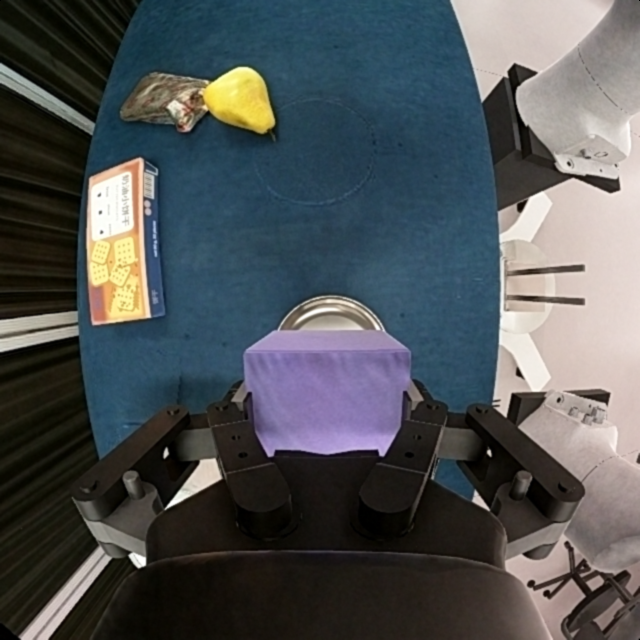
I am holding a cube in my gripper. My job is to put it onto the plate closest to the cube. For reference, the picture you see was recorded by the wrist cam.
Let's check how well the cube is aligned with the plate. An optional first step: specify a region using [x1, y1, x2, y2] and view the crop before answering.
[230, 230, 500, 500]
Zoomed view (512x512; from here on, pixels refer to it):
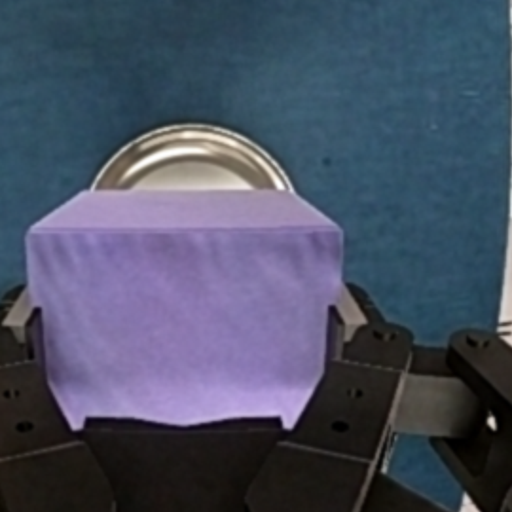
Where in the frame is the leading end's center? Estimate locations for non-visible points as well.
[186, 295]
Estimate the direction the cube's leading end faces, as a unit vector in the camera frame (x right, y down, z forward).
[0.02, -0.09, 1.00]
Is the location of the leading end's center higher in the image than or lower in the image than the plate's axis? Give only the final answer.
Higher
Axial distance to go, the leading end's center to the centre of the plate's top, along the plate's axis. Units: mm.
Can't tell exactly from nearly end-on: about 148 to 184 mm. A side view would settle it.
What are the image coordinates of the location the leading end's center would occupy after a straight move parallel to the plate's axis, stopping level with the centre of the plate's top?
[188, 217]
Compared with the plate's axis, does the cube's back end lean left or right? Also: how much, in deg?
Right, 0.5°
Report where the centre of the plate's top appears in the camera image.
[191, 241]
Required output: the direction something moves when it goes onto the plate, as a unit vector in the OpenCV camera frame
[0.03, -0.09, 1.00]
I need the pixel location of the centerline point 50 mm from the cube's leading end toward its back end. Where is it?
[187, 351]
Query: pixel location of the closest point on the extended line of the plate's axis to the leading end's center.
[192, 334]
